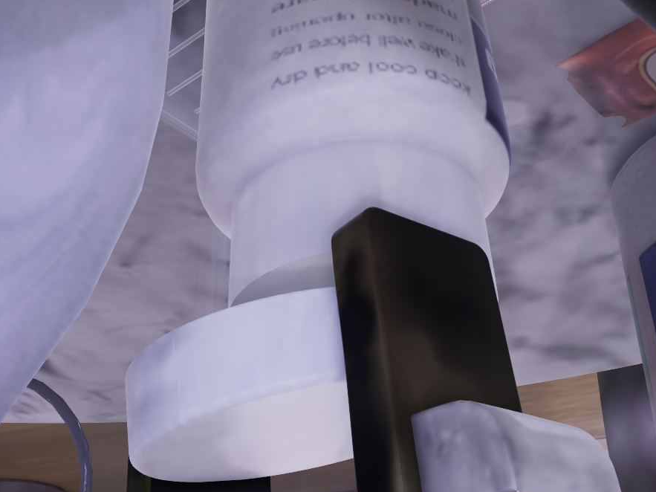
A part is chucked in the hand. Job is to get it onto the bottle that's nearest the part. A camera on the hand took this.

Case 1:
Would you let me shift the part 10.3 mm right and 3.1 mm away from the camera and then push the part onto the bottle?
Not yet. Swing the part's tail end 8° left and 6° towards the camera, pivoting on its leading end. Then make that move, and push it straight on.
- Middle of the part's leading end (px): (295, 354)
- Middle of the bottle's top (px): (364, 317)
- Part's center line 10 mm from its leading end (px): (307, 424)
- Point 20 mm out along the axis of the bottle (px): (375, 450)
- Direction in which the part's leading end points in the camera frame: [-0.21, -0.84, 0.49]
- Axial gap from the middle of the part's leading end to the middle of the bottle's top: 6.6 mm
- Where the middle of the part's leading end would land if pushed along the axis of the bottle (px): (294, 312)
